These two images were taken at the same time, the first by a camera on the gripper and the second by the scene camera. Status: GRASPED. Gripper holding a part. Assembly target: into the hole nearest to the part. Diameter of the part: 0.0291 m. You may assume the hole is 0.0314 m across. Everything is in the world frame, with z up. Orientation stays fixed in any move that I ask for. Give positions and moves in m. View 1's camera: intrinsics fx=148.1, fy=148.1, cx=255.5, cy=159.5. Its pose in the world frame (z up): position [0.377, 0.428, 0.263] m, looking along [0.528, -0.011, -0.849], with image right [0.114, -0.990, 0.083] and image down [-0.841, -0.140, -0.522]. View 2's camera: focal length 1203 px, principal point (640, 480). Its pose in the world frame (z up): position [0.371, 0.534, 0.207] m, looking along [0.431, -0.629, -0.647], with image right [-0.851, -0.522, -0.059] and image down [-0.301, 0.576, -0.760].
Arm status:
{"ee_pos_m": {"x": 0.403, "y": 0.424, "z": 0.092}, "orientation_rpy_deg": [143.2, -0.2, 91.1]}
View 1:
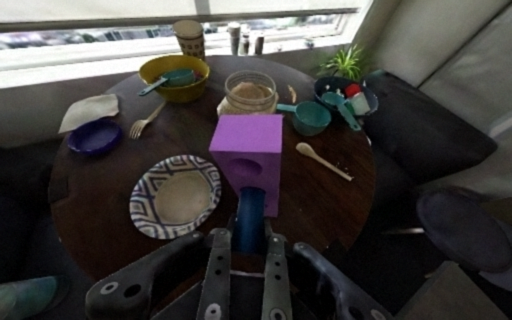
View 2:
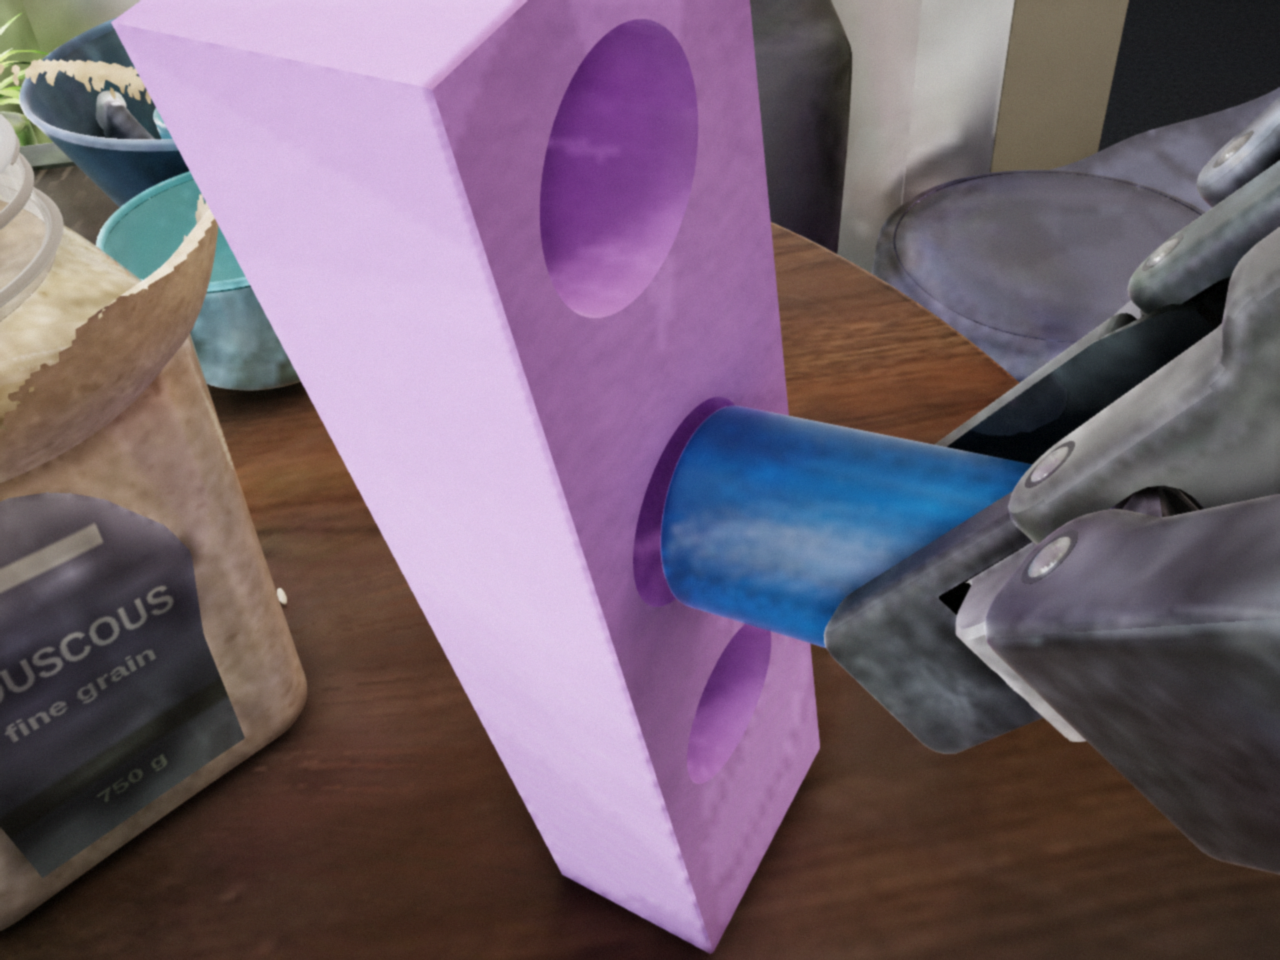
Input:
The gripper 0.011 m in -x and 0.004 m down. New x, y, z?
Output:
{"x": 0.392, "y": 0.424, "z": 0.088}
